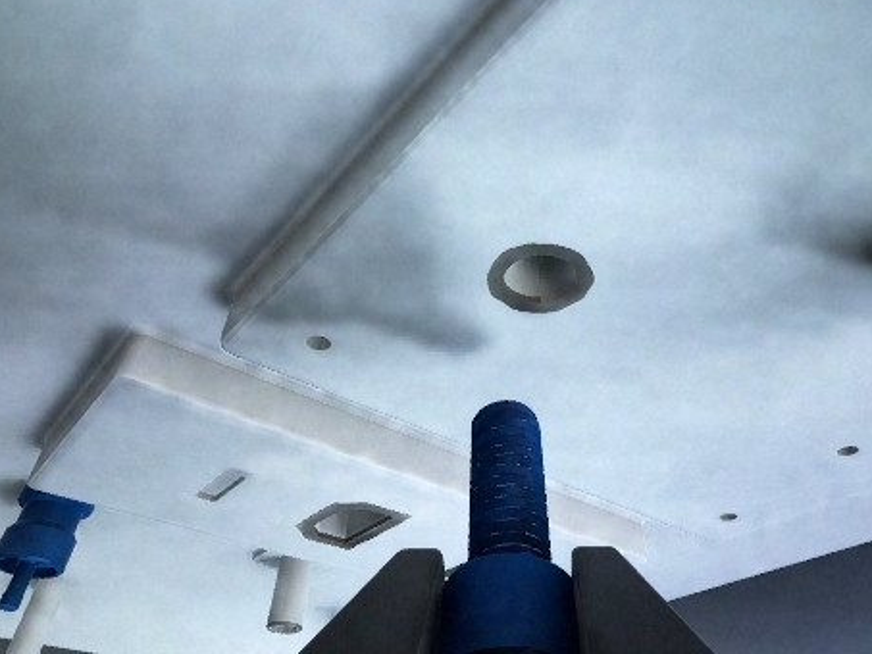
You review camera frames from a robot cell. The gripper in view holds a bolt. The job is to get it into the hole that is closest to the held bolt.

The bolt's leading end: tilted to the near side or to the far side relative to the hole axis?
far side
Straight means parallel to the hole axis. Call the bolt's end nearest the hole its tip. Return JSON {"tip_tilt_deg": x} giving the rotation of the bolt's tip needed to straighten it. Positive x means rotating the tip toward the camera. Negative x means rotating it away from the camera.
{"tip_tilt_deg": 17}
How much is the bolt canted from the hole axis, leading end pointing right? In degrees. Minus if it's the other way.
0
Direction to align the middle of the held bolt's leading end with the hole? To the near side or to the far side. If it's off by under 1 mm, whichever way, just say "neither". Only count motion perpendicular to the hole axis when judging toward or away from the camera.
near side
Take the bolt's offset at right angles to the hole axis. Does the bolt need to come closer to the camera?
Yes.
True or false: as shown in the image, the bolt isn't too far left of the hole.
False
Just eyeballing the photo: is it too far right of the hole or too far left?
It's too far left.
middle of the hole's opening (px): (540, 279)
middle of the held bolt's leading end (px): (505, 426)
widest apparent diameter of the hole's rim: 74 px
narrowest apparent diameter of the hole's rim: 47 px
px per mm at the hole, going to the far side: 5.4
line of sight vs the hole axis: 50 degrees
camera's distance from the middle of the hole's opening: 7.9 cm
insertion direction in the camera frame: [0.01, -0.68, 0.74]
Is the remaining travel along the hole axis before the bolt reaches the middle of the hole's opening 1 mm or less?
no
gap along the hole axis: 11.7 mm
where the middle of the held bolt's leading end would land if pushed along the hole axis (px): (503, 343)
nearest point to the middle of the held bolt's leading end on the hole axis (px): (547, 365)
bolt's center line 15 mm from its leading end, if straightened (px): (509, 563)
